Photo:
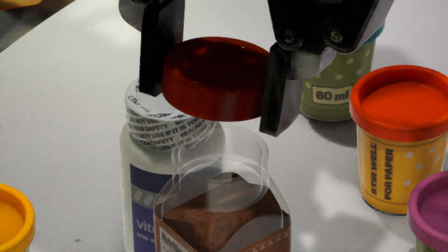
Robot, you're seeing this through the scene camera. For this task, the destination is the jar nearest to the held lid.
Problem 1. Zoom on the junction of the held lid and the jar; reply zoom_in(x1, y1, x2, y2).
zoom_in(100, 0, 310, 210)
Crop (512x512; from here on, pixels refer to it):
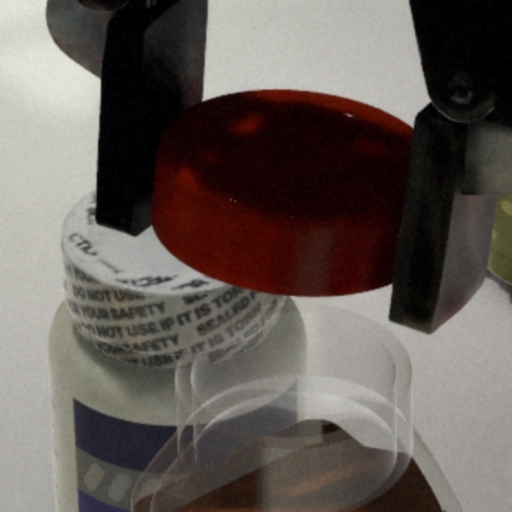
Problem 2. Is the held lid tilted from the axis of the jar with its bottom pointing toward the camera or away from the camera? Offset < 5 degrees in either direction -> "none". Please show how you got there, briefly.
Bottom at (291, 228)
10 mm back along its center line: (297, 172)
If it were straight, that would be at (290, 176)
The difference has a component of 4.5 px away from the camera
At about 3.68 px/mm, that's 4.5 / 3.68 = 1.2 mm
Its top leans asin(1.2 / 10) = 7° that way, so its bottom points toward the camera
Answer: toward
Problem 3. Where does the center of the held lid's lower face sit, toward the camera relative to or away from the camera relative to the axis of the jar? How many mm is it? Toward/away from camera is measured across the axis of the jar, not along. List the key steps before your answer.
Bottom at (291, 228), jar at (293, 372)
Gap along the axis ≈ 28.6 mm
Pushed straight on, it lands at (295, 373)
Its miss has a component of 1.0 px toward the camera
Scale that way ≈ 3.79 px/mm
Offset = 1.0 / 3.79 = 0.3 mm
Answer: toward, 0.3 mm
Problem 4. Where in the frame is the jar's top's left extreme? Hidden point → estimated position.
(173, 375)
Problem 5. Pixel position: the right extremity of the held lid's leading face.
(432, 239)
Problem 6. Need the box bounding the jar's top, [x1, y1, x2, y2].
[175, 302, 411, 446]
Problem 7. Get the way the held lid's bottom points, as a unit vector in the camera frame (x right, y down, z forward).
[-0.09, 0.87, 0.49]
